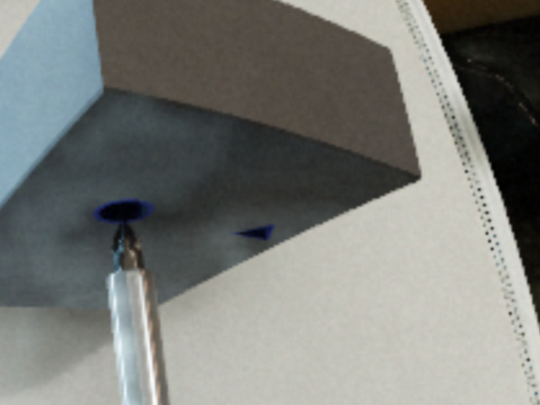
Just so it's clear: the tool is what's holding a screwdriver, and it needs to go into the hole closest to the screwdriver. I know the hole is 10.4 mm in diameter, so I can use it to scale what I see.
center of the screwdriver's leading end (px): (123, 222)
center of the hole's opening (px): (124, 211)
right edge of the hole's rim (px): (149, 209)
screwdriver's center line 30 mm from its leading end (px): (140, 355)
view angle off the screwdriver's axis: 68°
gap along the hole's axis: 1.5 mm
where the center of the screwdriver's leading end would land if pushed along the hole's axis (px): (122, 216)
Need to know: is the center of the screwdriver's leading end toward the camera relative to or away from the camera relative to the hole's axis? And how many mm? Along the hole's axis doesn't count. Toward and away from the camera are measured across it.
away, 2.5 mm
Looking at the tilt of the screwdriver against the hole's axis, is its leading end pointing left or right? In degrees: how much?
left, 1°
